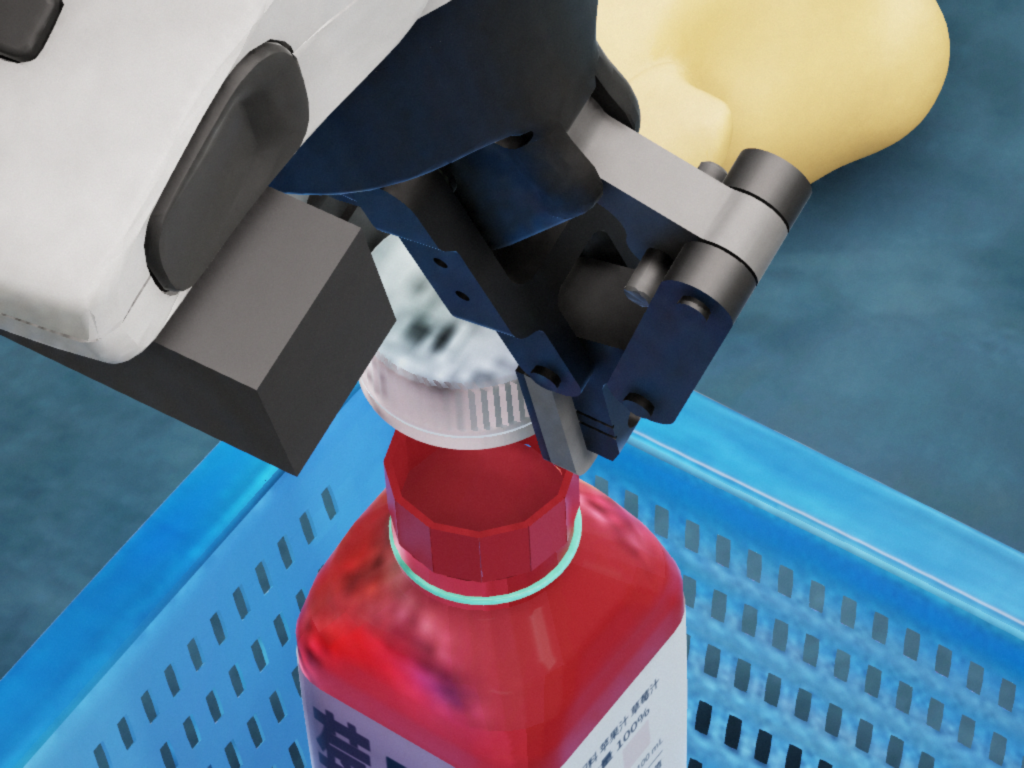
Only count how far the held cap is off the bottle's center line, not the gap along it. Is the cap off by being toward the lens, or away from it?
Toward the lens, 3.4 mm.

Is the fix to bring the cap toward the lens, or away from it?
Away from the lens, 3.4 mm.

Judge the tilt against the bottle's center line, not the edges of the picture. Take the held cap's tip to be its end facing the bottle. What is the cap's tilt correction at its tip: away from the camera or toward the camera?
The tip needs 2° toward the camera.

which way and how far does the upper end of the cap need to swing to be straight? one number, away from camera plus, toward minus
+2°
